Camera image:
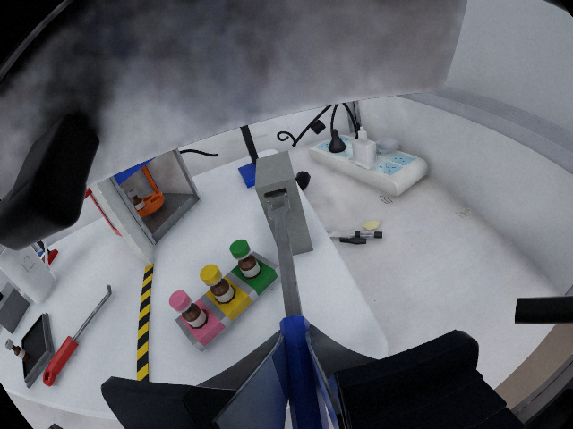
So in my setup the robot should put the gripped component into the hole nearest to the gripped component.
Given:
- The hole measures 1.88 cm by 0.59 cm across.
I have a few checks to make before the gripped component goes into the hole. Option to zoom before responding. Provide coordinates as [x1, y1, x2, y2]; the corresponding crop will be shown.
[230, 160, 330, 260]
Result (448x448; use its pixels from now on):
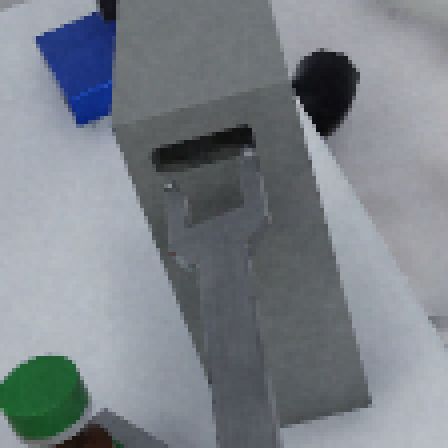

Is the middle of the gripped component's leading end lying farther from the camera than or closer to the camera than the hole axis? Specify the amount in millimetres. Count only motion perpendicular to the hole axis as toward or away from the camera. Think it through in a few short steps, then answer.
Leading end at (209, 167), hole at (203, 150)
Gap along the axis ≈ 9.3 mm
Pushed straight in, it lands at (206, 139)
Its miss has a component of 10.7 px closer to the camera
Scale that way ≈ 4.88 px/mm
Offset = 10.7 / 4.88 = 2.2 mm
Answer: Closer, 2.2 mm

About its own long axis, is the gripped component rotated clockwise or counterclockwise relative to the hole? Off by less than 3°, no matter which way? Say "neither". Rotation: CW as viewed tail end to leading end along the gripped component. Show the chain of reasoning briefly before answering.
Across its leading end, its midline runs from (164, 186) to (255, 148)
Matched to the hole, that would run from (161, 180) to (258, 154)
So it's rolled about 9° counterclockwise
Answer: Counterclockwise

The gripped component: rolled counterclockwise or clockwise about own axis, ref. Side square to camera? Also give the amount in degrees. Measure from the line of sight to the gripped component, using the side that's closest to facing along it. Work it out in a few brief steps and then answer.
Across its leading end, its midline runs from (164, 186) to (255, 148)
Square to the camera, that would run from (159, 174) to (259, 160)
So it's rolled about 18° counterclockwise
Answer: Counterclockwise, 18°

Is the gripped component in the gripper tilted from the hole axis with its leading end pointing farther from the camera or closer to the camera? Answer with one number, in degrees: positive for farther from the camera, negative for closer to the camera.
-5

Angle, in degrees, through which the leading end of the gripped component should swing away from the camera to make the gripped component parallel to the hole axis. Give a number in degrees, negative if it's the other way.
5
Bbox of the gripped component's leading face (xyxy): [159, 140, 259, 193]
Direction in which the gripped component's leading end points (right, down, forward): [-0.11, -0.65, 0.75]
